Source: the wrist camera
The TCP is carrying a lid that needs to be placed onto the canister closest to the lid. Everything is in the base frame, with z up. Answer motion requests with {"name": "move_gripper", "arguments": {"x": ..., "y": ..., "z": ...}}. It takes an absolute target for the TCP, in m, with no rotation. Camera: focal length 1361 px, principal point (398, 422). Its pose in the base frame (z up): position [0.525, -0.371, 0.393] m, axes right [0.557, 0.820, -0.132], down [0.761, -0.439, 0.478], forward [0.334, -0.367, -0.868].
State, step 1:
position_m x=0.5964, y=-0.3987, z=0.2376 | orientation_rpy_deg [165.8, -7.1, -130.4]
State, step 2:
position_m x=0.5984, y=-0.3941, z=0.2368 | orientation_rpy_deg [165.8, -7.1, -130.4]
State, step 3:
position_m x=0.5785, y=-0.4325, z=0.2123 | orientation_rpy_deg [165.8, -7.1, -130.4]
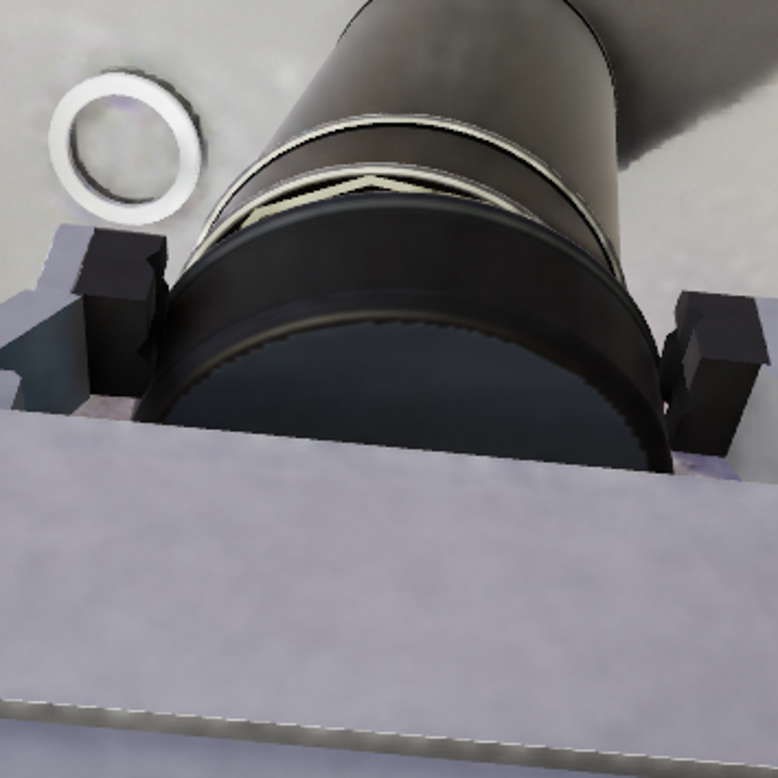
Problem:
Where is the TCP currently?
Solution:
x=0.5785, y=-0.4325, z=0.2123
